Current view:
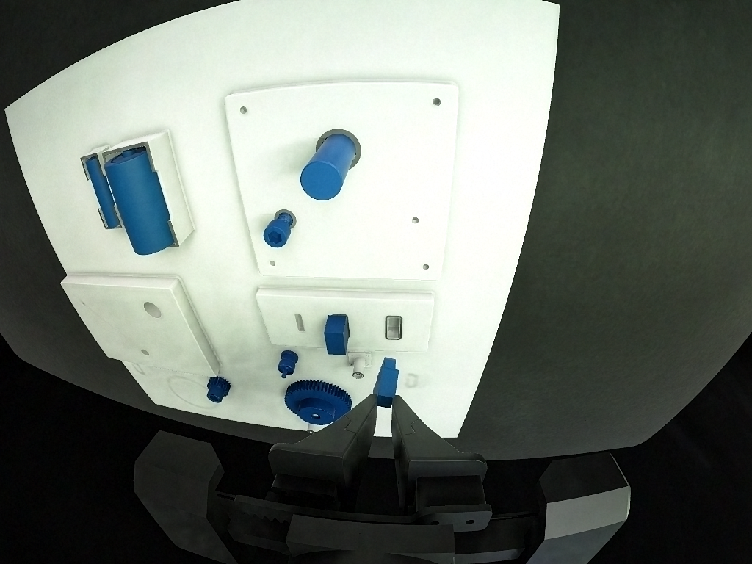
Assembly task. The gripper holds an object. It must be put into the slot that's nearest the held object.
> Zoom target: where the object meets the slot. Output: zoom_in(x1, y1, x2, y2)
zoom_in(310, 290, 450, 430)
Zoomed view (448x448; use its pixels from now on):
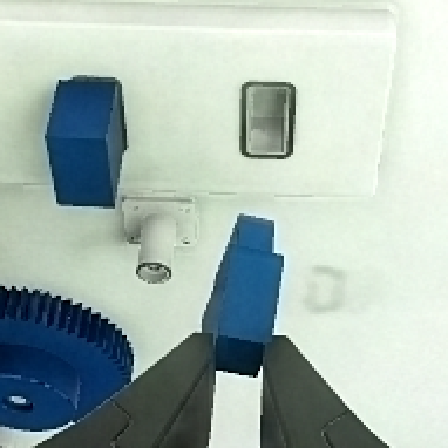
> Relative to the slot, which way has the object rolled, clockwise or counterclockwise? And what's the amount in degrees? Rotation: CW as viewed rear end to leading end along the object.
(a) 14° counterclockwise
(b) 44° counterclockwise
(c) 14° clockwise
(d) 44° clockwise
c
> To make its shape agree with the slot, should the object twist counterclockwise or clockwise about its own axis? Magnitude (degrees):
counterclockwise, 14°
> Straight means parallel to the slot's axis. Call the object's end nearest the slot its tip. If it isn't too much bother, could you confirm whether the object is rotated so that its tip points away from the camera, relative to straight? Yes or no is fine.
Yes
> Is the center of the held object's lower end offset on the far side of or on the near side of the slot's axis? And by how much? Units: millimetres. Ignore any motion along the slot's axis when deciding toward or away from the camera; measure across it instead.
far side, 0.2 mm
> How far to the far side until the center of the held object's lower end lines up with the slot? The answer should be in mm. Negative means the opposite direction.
-0.2
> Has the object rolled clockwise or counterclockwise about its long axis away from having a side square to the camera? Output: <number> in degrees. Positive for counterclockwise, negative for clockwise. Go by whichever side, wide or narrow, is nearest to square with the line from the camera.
-13
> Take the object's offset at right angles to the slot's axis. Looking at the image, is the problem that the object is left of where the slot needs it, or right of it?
It's left of it.
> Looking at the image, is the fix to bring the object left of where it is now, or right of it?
The fix is to bring it right.
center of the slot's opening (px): (267,121)
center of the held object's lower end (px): (243,250)
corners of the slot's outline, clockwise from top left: (249,87), (287,88), (284,153), (248,152)
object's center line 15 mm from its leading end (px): (240,310)
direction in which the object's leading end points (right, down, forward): [0.06, -0.51, 0.86]
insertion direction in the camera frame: [0.06, -0.62, 0.78]
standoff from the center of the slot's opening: 33.6 mm
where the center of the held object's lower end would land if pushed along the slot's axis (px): (250,121)
